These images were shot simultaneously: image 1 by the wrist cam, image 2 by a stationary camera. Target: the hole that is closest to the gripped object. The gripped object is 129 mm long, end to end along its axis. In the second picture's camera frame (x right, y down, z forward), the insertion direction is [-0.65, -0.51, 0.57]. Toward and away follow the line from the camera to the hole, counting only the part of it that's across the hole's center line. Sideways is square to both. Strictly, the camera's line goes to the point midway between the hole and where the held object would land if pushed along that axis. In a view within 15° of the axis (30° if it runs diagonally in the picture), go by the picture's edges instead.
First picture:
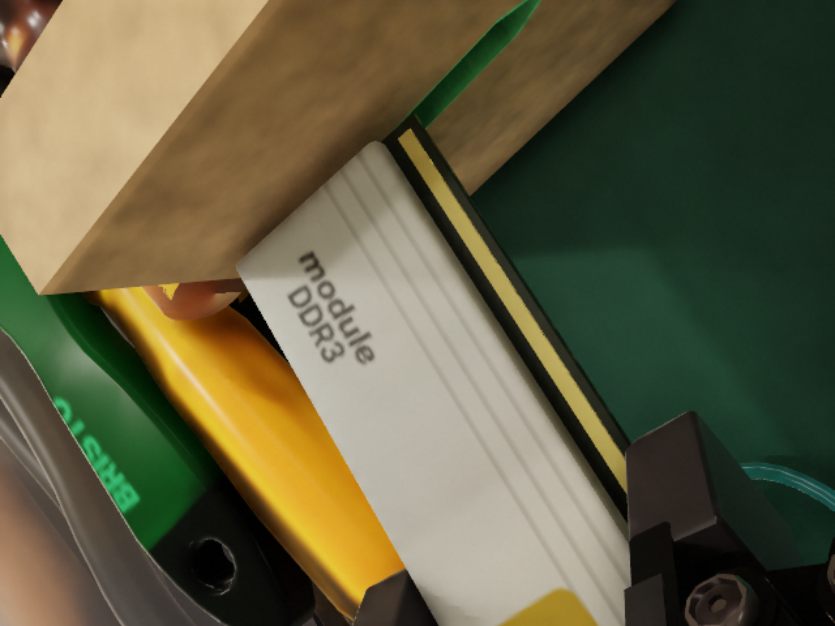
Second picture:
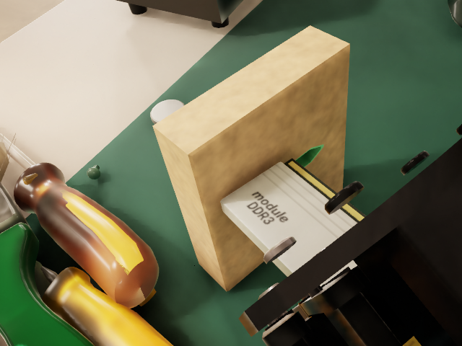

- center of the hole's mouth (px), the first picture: x=448, y=89
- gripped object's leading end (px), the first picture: x=324, y=194
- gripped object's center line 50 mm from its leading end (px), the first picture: x=543, y=554
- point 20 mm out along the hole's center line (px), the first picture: x=545, y=207
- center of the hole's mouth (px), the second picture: x=291, y=170
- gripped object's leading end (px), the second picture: x=257, y=181
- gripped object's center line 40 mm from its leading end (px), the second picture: x=342, y=256
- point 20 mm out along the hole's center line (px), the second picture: x=332, y=199
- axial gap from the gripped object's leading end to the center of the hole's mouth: 2 mm
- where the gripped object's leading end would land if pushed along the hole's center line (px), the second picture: x=252, y=178
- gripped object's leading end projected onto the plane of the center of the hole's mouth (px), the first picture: x=313, y=179

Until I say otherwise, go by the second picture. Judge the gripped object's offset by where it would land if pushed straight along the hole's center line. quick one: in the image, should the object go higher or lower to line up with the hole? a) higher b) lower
a

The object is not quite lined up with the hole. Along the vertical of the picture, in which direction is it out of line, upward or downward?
Downward

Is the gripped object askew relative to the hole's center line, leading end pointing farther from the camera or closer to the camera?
farther

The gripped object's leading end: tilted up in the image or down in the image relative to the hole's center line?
up

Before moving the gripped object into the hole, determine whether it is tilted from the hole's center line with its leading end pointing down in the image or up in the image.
up

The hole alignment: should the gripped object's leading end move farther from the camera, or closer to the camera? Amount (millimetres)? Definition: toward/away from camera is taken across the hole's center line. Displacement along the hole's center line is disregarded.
farther, 18 mm

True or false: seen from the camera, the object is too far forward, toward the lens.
True

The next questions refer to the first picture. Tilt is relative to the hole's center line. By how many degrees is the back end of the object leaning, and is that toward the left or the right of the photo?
5°, toward the left.
